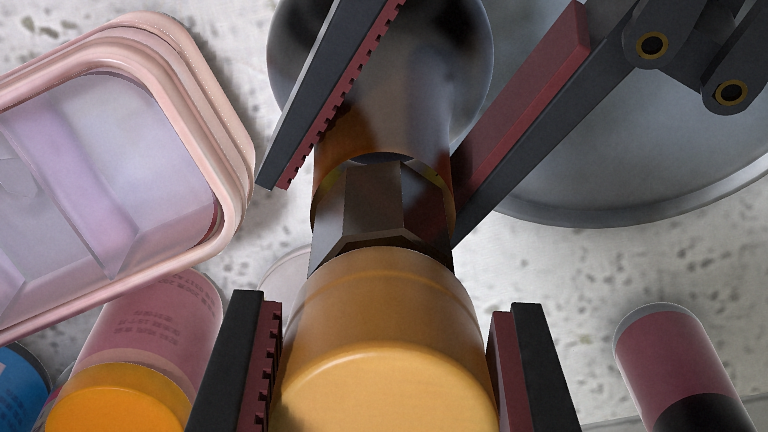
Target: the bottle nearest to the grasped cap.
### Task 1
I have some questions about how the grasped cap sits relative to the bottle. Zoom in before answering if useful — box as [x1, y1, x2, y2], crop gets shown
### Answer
[200, 112, 520, 432]
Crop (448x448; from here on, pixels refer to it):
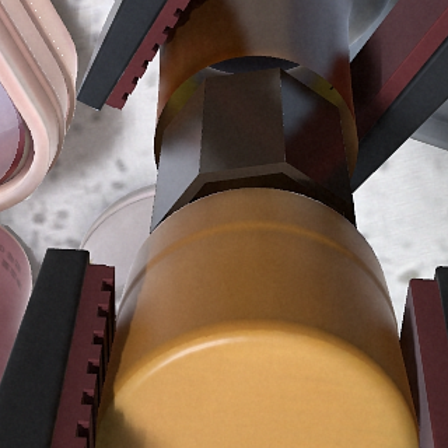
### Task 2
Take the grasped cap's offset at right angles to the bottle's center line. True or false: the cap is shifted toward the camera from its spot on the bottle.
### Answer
False
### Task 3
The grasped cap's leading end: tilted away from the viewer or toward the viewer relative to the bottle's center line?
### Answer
away
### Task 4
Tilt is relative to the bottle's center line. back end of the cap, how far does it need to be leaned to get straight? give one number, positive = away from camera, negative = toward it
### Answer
+4.3°
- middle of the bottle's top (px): [257, 257]
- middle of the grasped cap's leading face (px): [255, 304]
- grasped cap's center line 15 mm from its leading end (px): [256, 373]
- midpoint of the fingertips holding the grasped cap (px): [257, 348]
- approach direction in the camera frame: [-0.01, -0.47, 0.88]
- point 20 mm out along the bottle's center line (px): [258, 353]
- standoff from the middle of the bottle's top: 0.69 cm
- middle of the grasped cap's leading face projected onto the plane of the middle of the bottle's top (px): [255, 273]
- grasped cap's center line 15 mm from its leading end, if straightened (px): [256, 381]
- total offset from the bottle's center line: 0.25 cm
